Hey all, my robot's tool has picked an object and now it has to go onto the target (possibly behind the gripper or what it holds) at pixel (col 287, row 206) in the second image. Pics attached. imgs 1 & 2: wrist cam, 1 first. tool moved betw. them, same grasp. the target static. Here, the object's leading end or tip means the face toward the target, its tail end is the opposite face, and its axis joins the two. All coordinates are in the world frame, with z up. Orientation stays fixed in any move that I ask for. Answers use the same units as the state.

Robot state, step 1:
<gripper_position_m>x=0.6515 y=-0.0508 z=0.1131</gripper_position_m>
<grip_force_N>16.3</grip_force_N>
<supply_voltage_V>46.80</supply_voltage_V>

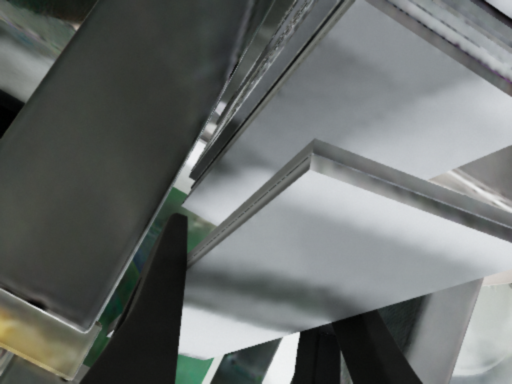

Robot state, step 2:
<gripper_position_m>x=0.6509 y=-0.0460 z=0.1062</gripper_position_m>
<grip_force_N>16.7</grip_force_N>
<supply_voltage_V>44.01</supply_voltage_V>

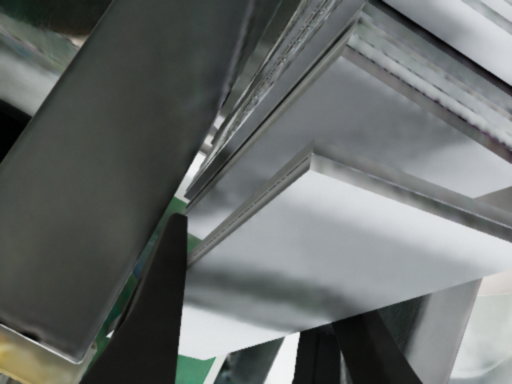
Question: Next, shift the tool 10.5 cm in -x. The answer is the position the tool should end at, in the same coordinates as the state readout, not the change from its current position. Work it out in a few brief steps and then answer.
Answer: Now at x=0.6509 y=-0.0460 z=0.1062
Move by x=-0.1050 y=0.0000 z=0.0000
x: 0.6509 - 0.1050 = 0.5459
y: -0.0460 + 0.0000 = -0.0460
z: 0.1062 + 0.0000 = 0.1062
=> x=0.5459 y=-0.0460 z=0.1062
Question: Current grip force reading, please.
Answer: 16.7 N
